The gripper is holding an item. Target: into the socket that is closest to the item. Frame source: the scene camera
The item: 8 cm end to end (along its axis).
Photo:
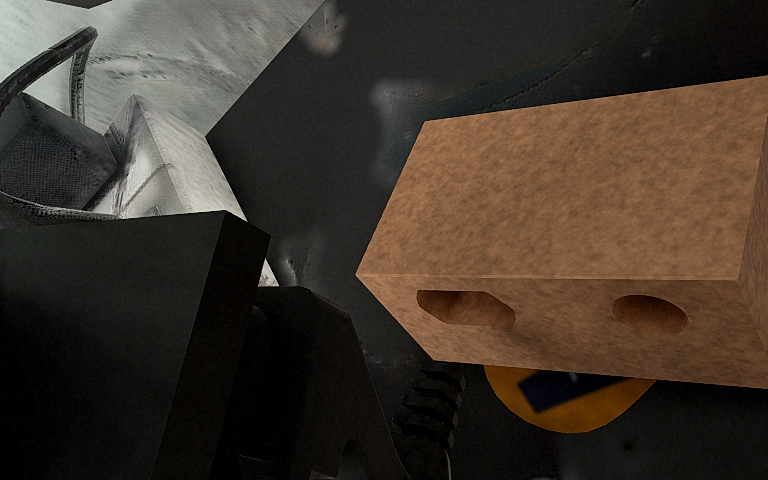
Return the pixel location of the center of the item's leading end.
(444, 372)

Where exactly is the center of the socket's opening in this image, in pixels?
(464, 308)

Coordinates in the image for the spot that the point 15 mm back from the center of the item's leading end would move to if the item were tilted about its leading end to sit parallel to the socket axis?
(422, 432)

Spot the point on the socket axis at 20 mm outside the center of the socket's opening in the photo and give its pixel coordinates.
(437, 384)

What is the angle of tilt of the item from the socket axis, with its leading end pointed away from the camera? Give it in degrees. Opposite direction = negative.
0.6

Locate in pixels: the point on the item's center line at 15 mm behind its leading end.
(422, 432)

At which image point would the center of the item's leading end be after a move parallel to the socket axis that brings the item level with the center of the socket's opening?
(465, 313)

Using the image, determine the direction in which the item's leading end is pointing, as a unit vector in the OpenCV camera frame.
[0.35, -0.80, 0.49]

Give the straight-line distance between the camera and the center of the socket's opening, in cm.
19.3 cm

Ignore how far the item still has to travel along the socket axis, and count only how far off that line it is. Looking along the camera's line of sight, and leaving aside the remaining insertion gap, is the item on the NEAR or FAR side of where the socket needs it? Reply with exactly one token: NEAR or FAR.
FAR

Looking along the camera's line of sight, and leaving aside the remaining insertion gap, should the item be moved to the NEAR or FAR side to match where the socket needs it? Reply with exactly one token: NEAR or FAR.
NEAR
